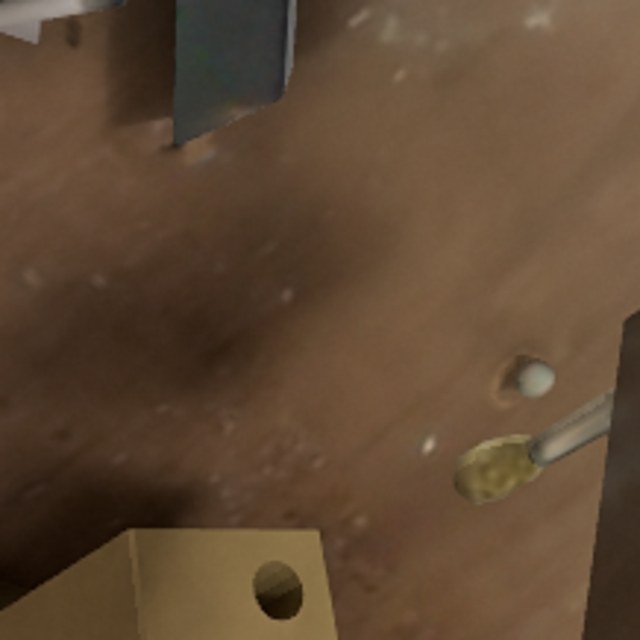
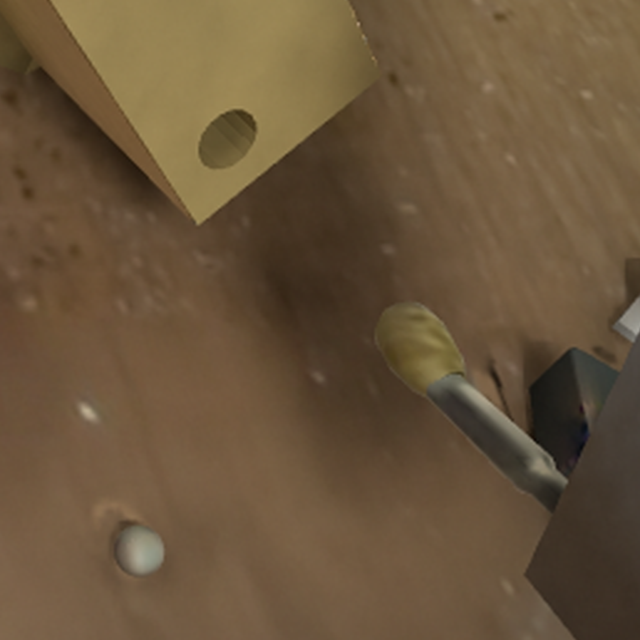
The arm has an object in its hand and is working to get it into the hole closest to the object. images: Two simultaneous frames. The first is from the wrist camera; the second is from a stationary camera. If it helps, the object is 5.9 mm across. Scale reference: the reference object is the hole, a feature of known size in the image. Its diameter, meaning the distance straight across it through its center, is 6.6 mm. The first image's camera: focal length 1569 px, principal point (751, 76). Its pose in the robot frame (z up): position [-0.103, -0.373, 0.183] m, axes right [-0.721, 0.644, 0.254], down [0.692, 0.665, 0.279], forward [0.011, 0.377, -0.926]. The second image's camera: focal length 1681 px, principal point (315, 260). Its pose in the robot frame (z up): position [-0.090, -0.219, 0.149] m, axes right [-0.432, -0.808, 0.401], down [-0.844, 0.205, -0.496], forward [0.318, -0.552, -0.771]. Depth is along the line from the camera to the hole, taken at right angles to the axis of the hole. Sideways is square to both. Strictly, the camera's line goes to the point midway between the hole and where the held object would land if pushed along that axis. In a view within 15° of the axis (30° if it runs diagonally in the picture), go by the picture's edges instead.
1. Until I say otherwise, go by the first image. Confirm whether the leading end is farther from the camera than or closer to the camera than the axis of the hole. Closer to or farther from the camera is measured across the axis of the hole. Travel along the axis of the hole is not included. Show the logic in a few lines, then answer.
The first image: leading end at (462, 486), hole at (278, 590)
The second image: leading end at (386, 315), hole at (227, 139)
Let g be the gap along the axis, d the offset away from the first image's camera, and s the offset downward in the first image
s ≈ 0.2 mm
In the first image it looks 19.9 mm out along the axis: 0.68 g + 0.74 d = 19.9
In the second image it looks 1.6 mm across the axis (down is positive): 0.98 d + 0.19 s = 1.6
Solving: g = 27.5 mm, d = 1.6 mm
Answer: Farther
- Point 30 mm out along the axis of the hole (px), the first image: (467, 481)
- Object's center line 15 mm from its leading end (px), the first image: (566, 426)
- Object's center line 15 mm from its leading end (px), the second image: (496, 421)
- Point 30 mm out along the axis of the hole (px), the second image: (414, 316)
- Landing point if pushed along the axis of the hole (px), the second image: (216, 152)
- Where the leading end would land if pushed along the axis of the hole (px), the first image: (289, 586)
